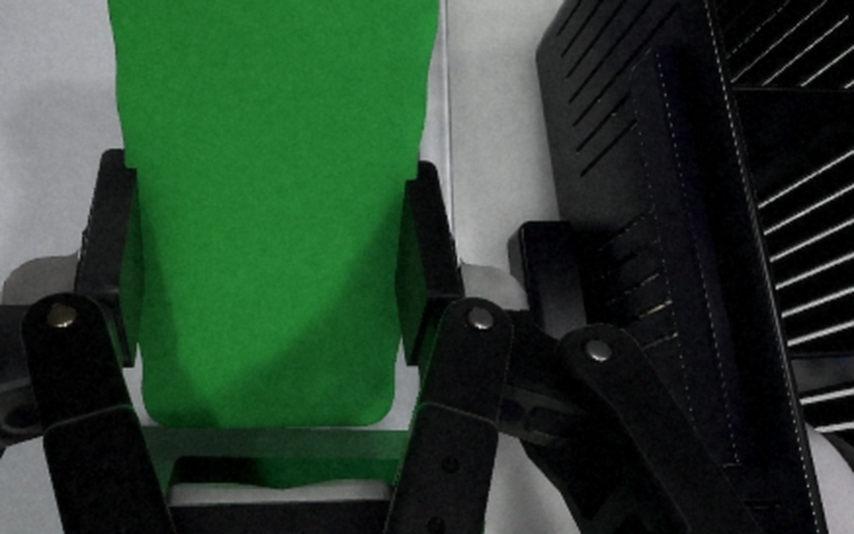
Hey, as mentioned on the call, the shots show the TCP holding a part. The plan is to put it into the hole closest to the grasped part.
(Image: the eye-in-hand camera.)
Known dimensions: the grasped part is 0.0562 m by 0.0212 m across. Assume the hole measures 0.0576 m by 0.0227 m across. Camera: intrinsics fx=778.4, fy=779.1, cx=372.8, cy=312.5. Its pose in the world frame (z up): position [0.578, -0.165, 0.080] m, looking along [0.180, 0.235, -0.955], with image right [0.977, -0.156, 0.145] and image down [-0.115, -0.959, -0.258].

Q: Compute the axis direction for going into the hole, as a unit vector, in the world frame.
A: [-0.13, -0.84, -0.53]

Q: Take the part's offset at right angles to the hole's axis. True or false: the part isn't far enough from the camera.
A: False

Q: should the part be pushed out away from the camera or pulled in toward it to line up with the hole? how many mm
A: pulled in toward the camera, 6.1 mm

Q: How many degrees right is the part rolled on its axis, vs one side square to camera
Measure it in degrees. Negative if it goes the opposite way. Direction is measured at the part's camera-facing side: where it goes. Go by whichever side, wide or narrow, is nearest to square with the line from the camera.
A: 1

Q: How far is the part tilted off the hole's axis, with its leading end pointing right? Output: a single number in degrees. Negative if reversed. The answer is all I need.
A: 1

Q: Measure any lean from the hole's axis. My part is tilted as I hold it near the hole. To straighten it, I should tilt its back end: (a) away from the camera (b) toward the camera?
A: a

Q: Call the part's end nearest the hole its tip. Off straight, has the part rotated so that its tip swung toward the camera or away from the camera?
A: Away from the camera

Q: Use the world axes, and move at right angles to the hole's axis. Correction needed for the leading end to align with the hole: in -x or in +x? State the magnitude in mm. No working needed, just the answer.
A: 5.1 mm +x

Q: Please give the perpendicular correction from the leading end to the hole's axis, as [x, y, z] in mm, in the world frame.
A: [5.1, -4.2, 5.4]

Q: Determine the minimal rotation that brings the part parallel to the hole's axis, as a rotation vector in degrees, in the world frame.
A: [-14, 3, -1]

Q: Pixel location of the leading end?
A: (270, 401)

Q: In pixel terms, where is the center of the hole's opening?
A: (291, 479)

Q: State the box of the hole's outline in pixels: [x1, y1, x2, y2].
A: [162, 455, 418, 505]

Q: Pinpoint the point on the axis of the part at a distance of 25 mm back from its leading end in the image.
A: (272, 312)

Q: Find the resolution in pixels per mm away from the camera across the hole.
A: 2.1

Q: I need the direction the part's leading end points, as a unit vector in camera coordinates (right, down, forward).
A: [-0.08, 0.85, 0.52]

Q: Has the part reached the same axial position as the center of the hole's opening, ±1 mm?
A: No

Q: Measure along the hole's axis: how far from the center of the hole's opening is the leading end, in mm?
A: 17.3 mm

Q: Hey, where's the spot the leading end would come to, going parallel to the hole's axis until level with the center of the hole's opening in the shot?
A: (268, 466)

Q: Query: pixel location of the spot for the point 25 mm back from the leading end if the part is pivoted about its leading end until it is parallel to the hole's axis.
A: (275, 301)
